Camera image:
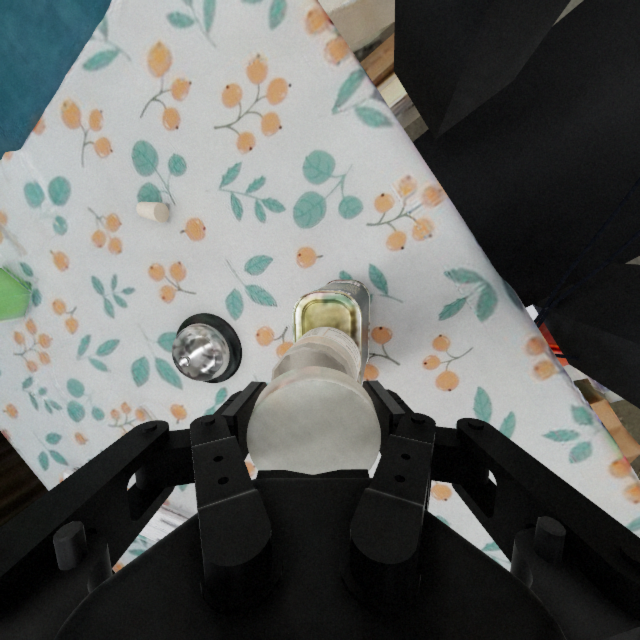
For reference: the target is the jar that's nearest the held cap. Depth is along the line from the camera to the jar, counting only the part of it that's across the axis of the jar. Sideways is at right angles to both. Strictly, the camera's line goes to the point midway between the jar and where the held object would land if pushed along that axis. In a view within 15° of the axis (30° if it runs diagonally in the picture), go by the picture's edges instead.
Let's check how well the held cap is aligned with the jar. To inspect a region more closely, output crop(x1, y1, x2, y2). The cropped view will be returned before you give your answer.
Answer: crop(240, 300, 460, 520)
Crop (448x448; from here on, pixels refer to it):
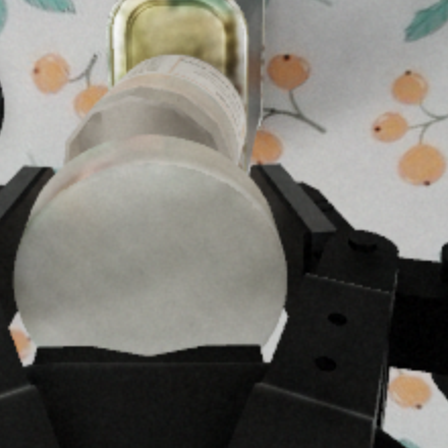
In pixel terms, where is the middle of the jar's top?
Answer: [142, 179]
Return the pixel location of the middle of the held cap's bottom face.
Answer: [151, 251]
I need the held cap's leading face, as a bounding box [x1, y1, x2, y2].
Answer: [25, 134, 277, 356]
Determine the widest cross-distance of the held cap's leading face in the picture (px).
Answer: 252 px
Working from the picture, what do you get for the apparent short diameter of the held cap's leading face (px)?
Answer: 221 px
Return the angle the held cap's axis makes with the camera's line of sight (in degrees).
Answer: 34 deg
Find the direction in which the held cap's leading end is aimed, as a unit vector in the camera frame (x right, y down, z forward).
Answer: [-0.01, -0.25, 0.97]
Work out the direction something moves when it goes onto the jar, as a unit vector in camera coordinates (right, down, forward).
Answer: [0.23, -0.22, 0.95]
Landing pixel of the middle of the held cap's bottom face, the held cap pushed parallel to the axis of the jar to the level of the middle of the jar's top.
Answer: [183, 177]
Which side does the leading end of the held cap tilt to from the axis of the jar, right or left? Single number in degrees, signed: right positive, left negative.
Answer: -13
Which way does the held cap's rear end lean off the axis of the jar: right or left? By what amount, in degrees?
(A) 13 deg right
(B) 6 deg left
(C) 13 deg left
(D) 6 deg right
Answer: A
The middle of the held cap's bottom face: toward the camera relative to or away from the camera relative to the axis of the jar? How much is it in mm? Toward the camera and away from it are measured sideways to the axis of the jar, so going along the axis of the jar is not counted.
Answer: Toward, 7 mm
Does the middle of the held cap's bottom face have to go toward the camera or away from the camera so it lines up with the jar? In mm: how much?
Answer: Away, 7 mm
